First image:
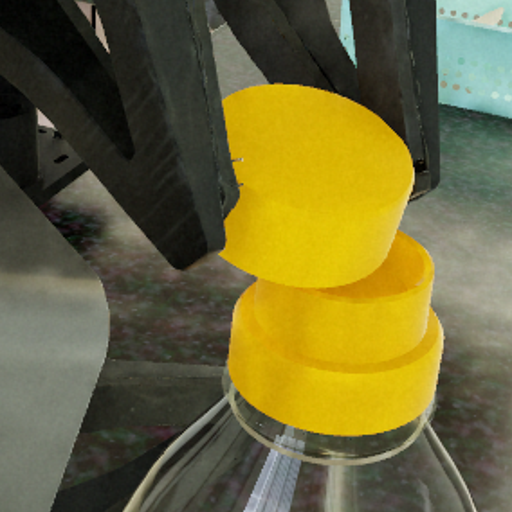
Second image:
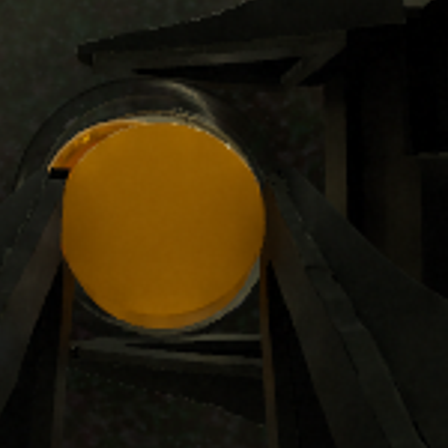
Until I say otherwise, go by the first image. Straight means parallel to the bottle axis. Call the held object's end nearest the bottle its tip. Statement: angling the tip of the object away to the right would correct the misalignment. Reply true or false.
true
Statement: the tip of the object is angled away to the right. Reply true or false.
false
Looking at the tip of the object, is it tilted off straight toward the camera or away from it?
Away
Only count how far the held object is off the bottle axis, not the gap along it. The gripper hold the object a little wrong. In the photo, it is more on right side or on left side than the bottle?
Left side
